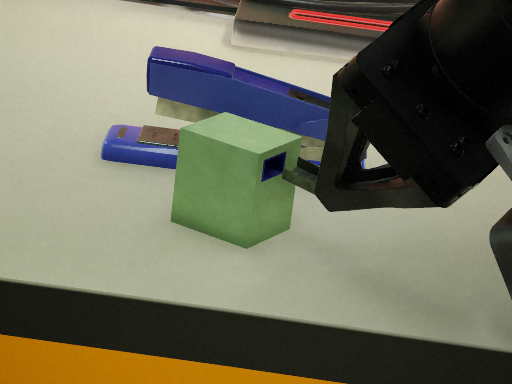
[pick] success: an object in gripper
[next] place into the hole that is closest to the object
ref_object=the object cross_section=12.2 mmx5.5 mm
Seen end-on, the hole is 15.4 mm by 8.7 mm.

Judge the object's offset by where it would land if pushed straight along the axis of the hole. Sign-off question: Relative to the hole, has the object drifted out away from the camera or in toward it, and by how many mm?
Out away from the camera, 2.1 mm

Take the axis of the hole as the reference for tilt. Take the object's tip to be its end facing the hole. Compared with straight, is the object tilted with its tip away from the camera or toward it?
It's tilted with its tip toward the camera.

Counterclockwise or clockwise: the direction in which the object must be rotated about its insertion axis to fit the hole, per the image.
clockwise

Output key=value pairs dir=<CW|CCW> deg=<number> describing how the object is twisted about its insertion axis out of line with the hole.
dir=CCW deg=13.1

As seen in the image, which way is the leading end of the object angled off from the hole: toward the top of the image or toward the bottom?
top

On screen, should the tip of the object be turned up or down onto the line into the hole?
down

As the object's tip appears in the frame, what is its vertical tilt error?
Tip tilted up

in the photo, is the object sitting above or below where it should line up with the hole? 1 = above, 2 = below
1
